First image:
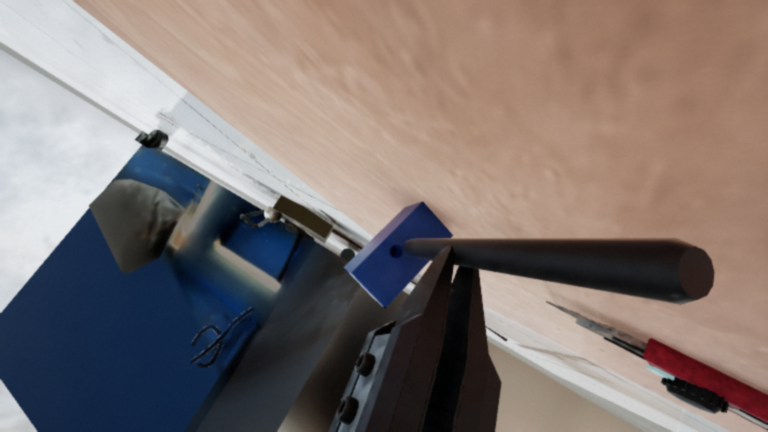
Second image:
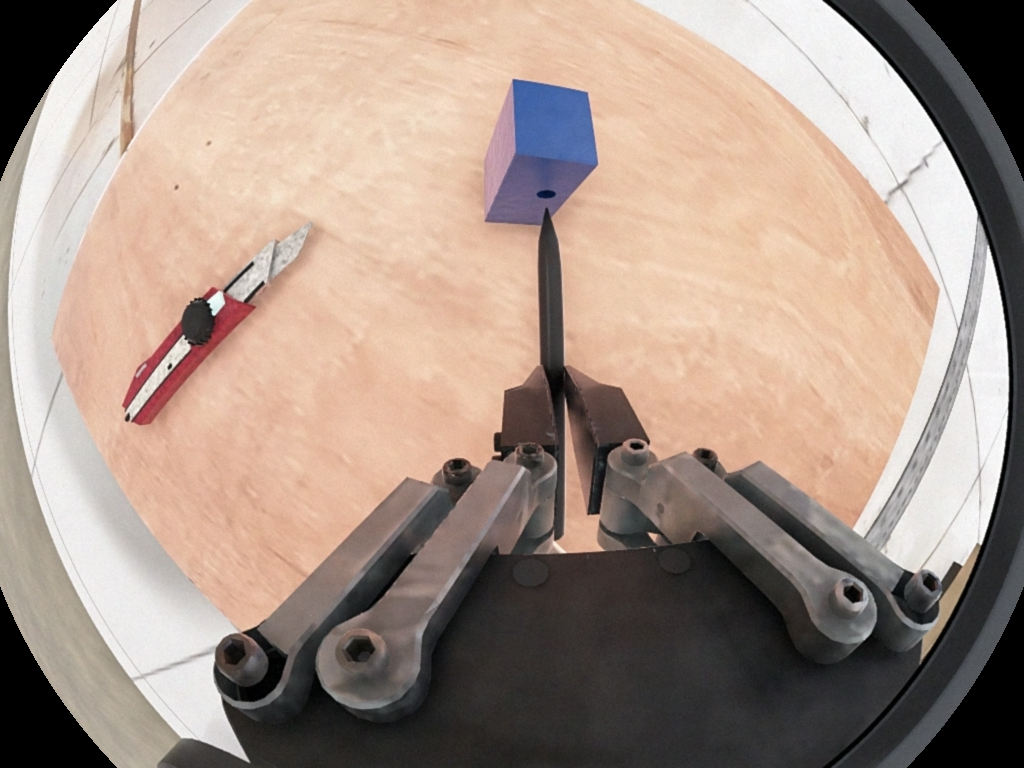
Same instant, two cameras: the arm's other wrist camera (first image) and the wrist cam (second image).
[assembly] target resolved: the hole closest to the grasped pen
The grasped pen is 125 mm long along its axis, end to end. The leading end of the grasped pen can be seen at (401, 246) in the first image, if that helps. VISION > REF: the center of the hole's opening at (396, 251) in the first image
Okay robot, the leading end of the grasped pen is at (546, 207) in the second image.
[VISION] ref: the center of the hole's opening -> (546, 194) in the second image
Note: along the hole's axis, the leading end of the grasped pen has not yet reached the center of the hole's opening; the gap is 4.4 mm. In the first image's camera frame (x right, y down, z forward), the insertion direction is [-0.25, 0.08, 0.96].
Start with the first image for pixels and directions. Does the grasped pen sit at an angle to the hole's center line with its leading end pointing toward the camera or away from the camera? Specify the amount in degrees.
0 degrees

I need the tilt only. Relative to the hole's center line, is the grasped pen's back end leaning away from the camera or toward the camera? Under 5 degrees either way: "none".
none
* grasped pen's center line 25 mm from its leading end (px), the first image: (418, 248)
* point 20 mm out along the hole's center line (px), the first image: (408, 253)
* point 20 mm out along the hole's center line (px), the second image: (549, 243)
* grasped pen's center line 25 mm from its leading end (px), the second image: (549, 269)
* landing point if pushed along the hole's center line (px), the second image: (546, 197)
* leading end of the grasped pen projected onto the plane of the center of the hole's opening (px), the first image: (398, 246)

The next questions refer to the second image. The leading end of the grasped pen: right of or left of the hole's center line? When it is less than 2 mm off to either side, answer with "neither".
neither
